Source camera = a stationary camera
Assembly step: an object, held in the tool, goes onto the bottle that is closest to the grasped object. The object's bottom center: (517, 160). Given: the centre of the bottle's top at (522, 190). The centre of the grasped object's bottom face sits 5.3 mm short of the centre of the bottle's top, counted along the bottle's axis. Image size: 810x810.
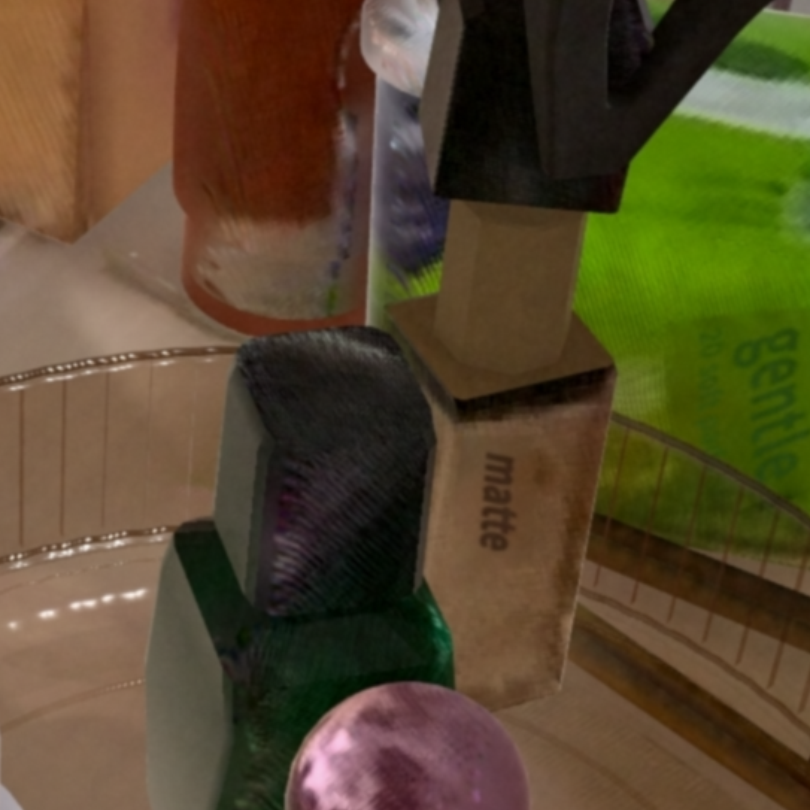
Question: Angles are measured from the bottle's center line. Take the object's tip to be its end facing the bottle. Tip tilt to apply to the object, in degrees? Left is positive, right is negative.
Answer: -3.5°
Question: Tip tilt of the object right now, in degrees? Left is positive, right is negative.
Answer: +3.5°
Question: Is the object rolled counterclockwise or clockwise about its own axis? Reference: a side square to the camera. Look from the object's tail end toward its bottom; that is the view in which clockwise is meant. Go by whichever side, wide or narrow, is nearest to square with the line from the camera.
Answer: Counterclockwise
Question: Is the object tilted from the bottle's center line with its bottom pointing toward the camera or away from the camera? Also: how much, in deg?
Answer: Toward, 2.9 degrees
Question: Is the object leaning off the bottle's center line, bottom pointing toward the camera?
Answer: Yes
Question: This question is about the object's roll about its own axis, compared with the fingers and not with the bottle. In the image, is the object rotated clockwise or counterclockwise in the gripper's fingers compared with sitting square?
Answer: clockwise
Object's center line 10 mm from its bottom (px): (528, 108)
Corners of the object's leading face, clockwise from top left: (416, 106), (597, 124), (620, 215), (433, 197)
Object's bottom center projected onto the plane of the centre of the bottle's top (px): (513, 186)
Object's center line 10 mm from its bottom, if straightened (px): (524, 109)
